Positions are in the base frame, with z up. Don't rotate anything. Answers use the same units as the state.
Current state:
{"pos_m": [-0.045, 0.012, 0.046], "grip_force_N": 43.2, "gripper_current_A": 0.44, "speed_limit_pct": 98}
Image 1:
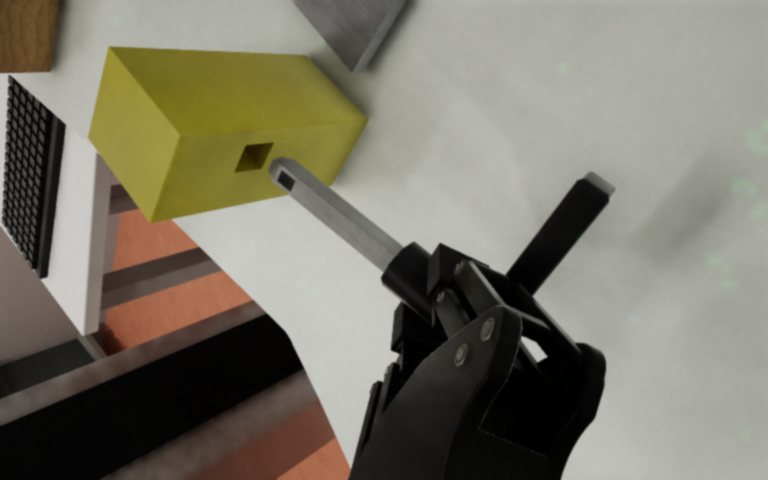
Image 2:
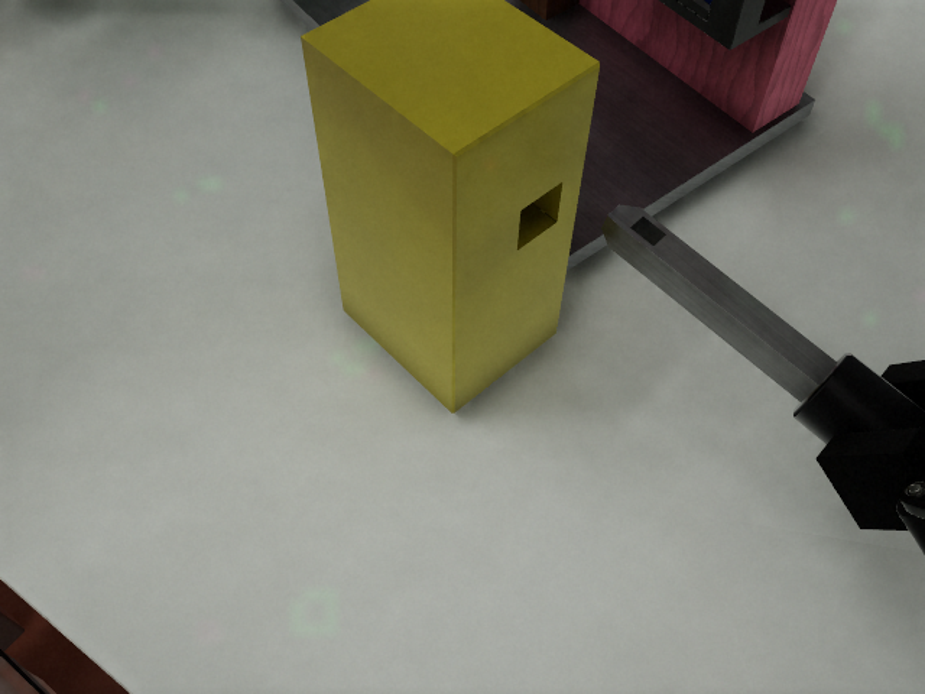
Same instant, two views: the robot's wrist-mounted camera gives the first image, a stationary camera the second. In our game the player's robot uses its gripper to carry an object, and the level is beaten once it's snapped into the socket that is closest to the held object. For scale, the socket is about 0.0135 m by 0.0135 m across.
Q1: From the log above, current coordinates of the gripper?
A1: [-0.045, 0.012, 0.046]
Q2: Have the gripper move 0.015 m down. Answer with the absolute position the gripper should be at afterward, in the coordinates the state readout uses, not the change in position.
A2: [-0.045, 0.012, 0.031]
